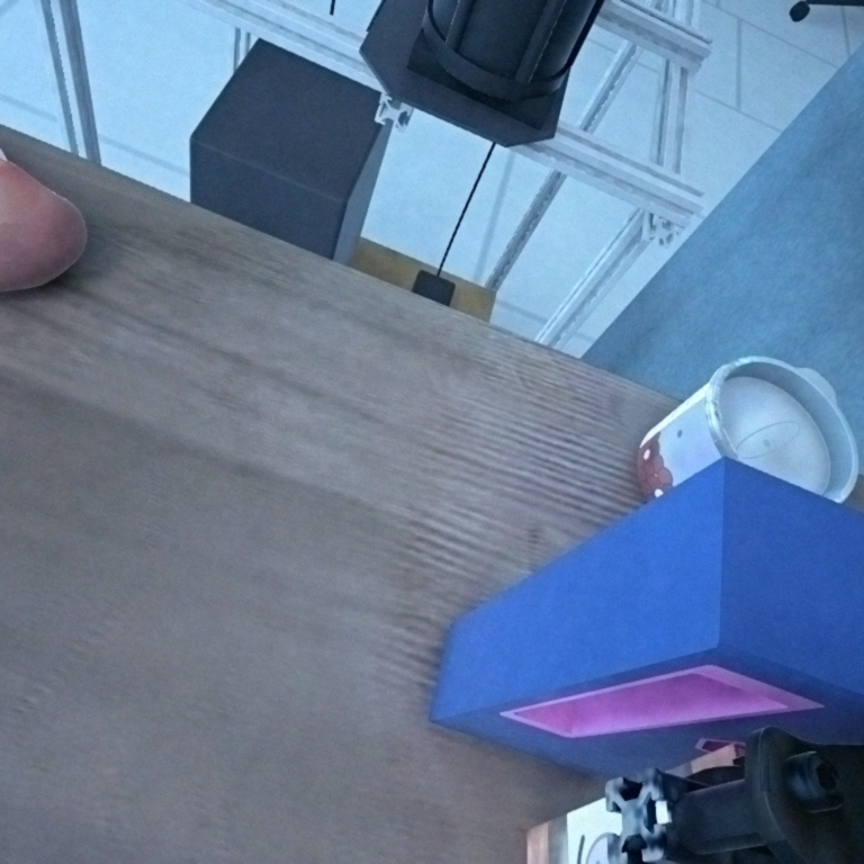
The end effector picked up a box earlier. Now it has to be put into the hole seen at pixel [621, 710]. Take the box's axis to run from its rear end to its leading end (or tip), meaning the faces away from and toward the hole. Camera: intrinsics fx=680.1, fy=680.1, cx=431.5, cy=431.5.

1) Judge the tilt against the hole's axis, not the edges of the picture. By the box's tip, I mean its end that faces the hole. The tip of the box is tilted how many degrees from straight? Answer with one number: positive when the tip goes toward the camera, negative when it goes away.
-11°
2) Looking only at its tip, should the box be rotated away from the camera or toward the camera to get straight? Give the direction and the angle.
Toward the camera, 11°
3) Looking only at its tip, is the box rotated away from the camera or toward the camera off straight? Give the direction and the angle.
Away from the camera, 11°
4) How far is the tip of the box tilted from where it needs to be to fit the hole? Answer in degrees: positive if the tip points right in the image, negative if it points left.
-11°
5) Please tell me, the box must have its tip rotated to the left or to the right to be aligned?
To the right.
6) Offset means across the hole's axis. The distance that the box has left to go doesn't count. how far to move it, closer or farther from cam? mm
closer, 15.8 mm
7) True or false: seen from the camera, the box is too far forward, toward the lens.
False
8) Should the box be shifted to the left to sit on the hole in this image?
Yes
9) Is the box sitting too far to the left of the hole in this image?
No
